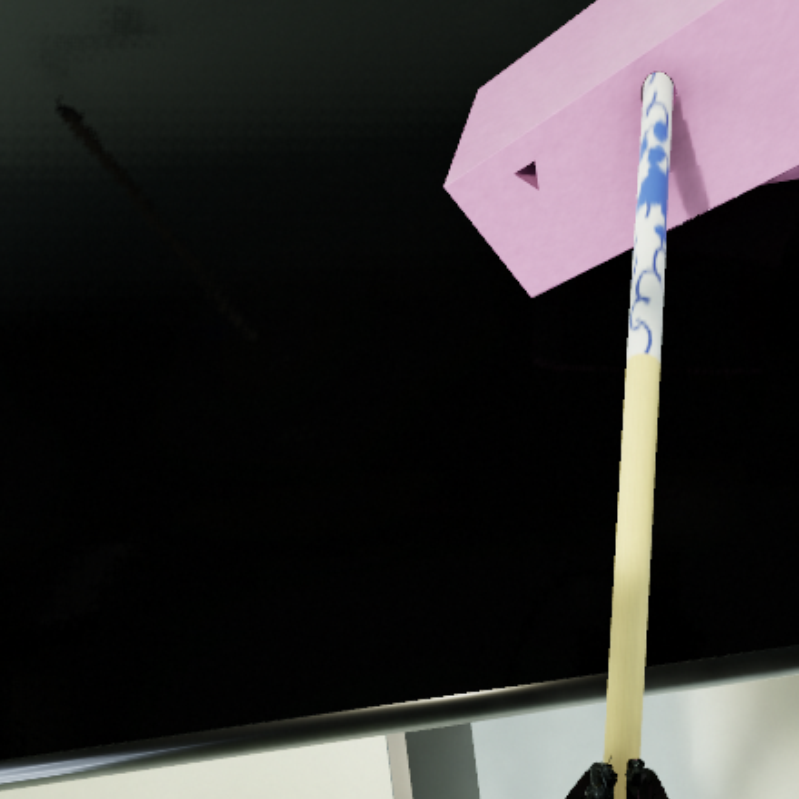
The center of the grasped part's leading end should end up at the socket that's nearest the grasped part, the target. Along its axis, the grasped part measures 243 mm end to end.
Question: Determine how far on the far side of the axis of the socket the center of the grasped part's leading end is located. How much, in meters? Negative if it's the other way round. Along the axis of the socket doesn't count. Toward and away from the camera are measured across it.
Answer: -0.0019
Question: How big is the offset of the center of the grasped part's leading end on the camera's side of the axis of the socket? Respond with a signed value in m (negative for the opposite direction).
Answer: 0.0019
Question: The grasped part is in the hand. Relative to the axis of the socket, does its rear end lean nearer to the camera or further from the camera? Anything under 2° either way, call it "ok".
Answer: Further
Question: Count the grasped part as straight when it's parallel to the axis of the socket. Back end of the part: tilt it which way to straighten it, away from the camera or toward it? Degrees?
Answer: Toward the camera, 12.6°
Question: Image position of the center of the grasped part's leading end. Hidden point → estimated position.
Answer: (658, 86)
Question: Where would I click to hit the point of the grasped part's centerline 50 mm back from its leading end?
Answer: (649, 263)
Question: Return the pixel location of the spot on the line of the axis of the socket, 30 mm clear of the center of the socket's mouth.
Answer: (653, 165)
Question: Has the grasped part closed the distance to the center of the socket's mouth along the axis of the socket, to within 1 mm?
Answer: Yes
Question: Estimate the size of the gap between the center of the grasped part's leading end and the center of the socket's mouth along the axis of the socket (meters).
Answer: 0.0007 m
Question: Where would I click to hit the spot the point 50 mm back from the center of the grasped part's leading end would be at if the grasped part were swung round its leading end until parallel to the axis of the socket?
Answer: (649, 214)
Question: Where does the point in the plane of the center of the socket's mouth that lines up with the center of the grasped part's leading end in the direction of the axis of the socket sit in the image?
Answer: (658, 84)
